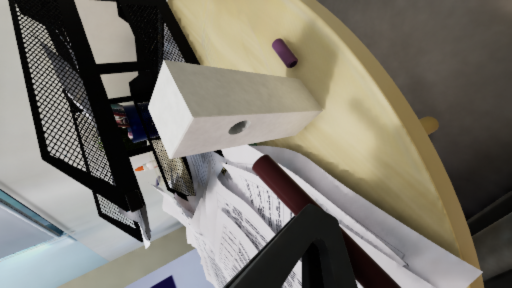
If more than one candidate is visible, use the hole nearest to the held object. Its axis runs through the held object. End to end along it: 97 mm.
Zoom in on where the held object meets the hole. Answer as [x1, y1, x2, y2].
[160, 90, 340, 270]
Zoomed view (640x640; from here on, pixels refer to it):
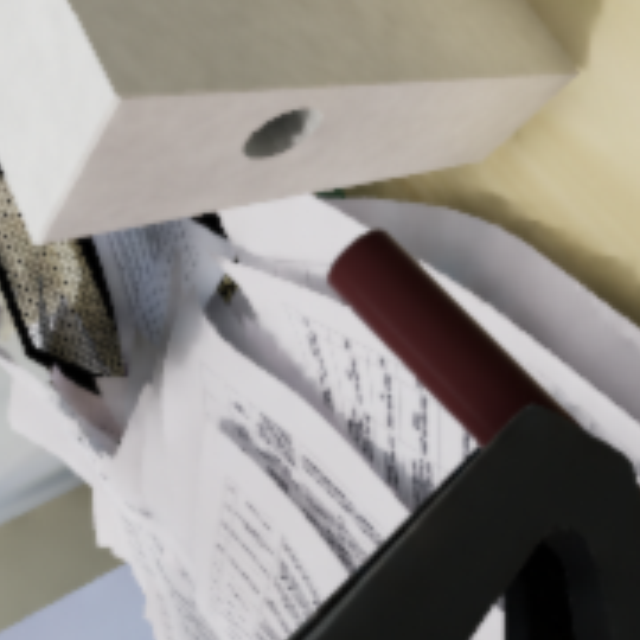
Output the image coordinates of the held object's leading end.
[350, 250]
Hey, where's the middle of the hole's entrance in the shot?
[283, 134]
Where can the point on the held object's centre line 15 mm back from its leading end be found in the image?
[424, 326]
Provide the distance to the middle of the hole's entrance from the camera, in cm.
12.5 cm
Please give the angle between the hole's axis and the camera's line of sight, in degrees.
65.5
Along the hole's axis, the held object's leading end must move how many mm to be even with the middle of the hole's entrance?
24.1 mm
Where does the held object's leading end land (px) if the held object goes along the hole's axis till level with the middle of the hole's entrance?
[273, 118]
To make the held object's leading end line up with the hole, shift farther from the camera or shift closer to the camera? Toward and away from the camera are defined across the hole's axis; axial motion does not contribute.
Farther
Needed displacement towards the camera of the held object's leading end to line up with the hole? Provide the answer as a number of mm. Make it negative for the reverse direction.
-6.9
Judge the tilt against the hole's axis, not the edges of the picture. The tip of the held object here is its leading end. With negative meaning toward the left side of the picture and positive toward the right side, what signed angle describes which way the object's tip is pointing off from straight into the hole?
-13.8°
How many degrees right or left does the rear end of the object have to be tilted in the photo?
13.8° left.
